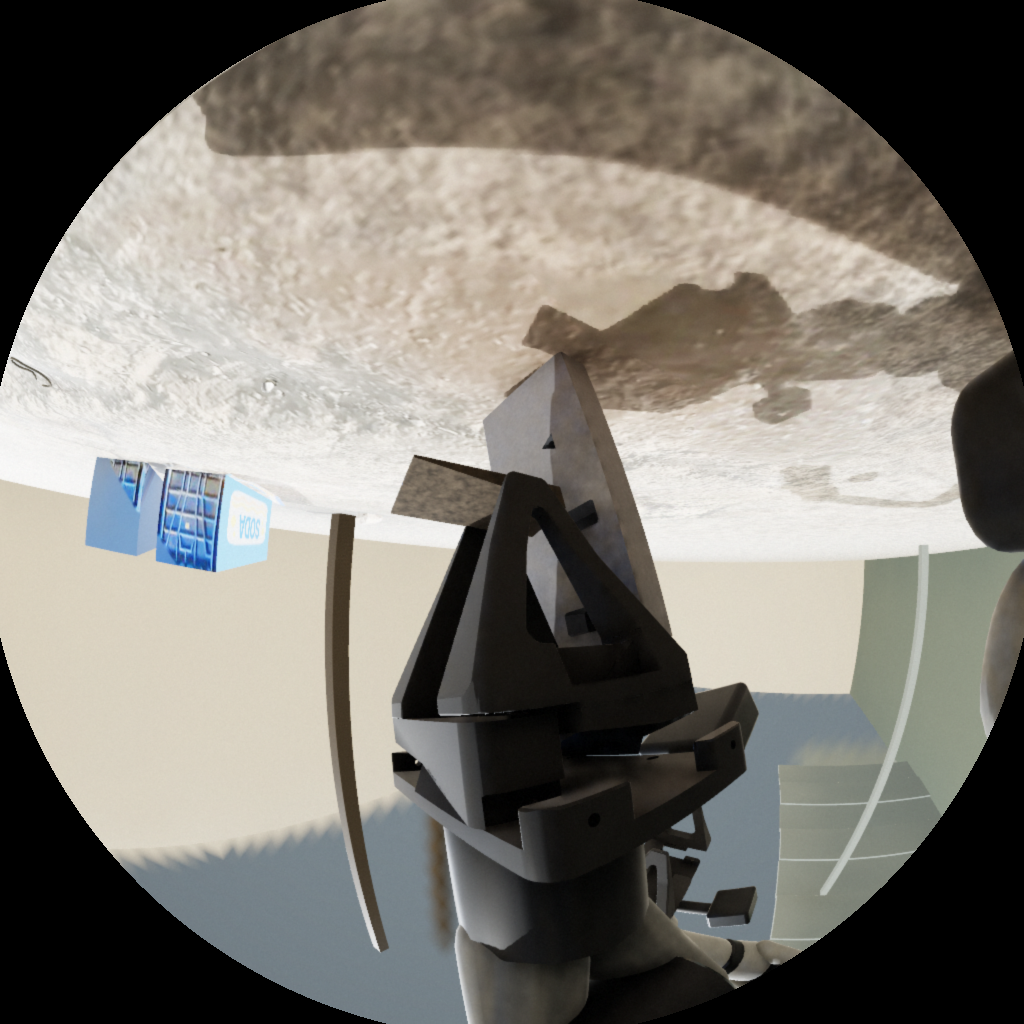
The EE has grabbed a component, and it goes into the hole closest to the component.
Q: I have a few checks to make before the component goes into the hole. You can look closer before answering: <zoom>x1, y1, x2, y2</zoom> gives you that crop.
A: <zoom>350, 360, 650, 660</zoom>
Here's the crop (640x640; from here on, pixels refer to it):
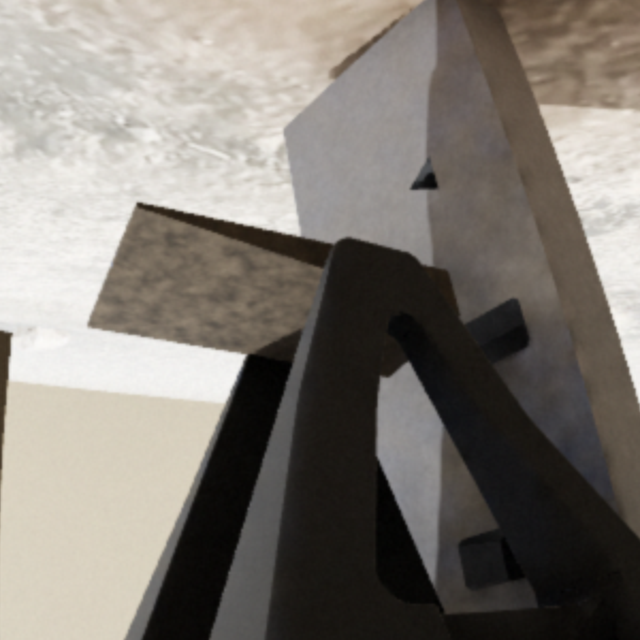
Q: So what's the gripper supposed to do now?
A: Swing the component's back end 13° to the near side, pivoting on its leading end. Roll it 4° clockwise, as seen from its back end. Move the component 2.3 mm toward the bottom of the picture and 0.5 mm to the near side. Then guide it straight in.
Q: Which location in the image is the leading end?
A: (419, 327)
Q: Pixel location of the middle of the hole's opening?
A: (469, 348)
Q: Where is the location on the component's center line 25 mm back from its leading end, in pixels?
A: (294, 304)
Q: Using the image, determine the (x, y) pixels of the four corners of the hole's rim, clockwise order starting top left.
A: (415, 351), (517, 294), (531, 345), (425, 397)
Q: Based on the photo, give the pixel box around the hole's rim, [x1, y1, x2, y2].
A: [415, 294, 531, 397]
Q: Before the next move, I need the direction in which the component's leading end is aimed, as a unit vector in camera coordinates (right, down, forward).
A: [0.88, 0.15, 0.46]
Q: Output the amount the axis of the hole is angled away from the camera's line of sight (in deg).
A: 41°
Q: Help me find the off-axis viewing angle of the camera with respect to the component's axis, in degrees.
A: 58°
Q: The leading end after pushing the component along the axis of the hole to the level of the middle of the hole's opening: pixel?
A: (470, 336)
